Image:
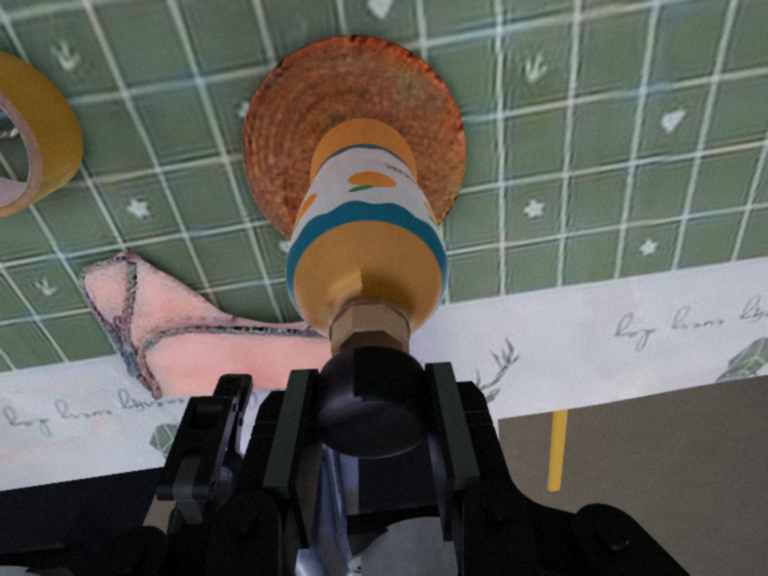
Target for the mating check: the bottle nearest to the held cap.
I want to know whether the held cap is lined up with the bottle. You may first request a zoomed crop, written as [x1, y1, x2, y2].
[290, 300, 450, 460]
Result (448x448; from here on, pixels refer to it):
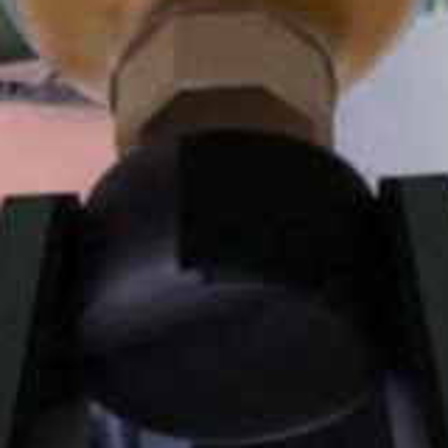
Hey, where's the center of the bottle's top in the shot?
x=225, y=164
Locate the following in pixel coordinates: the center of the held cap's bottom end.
x=229, y=213
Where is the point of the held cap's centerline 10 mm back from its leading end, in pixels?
x=232, y=299
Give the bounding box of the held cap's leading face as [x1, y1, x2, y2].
[83, 116, 375, 297]
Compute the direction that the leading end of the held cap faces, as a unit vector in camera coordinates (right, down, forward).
[-0.04, -0.66, 0.75]
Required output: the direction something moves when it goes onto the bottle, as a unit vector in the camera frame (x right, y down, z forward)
[-0.05, -0.52, 0.85]
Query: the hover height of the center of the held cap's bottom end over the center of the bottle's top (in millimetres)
7.9
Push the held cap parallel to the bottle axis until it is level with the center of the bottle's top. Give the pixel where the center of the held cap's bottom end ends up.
x=227, y=162
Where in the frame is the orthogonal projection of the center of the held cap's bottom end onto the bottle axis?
x=227, y=215
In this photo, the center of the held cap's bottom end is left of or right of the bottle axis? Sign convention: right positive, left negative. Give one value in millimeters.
0.2
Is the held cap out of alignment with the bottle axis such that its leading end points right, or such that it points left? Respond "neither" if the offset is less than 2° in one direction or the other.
neither
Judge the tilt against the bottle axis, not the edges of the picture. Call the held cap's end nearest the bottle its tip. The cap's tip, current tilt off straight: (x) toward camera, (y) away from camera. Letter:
x
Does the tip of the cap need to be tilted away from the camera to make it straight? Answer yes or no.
yes
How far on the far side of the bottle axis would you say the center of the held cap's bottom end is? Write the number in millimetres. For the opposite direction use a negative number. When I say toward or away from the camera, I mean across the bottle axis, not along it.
-0.3
